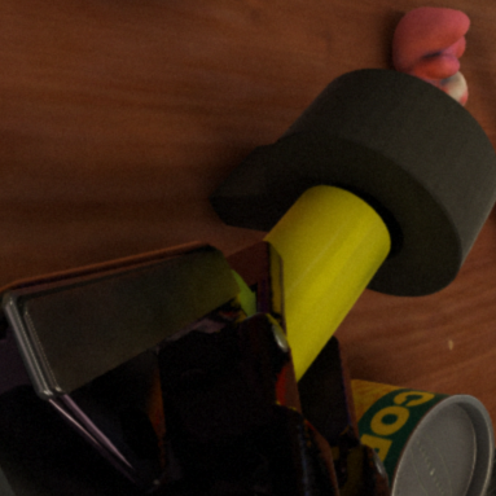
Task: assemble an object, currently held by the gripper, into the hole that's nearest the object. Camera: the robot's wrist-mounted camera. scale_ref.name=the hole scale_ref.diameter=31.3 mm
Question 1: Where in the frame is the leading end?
(344, 225)
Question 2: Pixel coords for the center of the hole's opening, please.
(355, 222)
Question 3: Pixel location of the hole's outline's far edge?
(339, 244)
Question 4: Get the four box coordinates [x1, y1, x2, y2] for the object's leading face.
[299, 184, 391, 263]
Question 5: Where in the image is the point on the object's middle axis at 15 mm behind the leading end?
(316, 261)
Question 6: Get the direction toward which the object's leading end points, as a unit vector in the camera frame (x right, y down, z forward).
[0.58, -0.52, 0.63]
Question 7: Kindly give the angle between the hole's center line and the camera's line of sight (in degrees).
57
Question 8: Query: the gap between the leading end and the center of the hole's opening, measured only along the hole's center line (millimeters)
5.2
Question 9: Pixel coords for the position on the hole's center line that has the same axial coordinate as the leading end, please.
(346, 234)
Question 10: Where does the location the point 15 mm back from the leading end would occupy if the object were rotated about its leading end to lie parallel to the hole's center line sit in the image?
(315, 263)
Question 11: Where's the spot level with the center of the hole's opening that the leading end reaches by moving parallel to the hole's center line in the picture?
(353, 213)
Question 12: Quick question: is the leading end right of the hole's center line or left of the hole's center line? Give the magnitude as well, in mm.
2.2 mm left
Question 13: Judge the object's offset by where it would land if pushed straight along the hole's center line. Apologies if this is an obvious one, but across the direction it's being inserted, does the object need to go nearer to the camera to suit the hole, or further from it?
further
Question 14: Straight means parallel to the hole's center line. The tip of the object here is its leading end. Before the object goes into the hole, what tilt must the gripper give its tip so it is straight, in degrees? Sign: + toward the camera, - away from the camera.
+3°
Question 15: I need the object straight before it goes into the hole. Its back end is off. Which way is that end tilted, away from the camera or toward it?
Toward the camera.
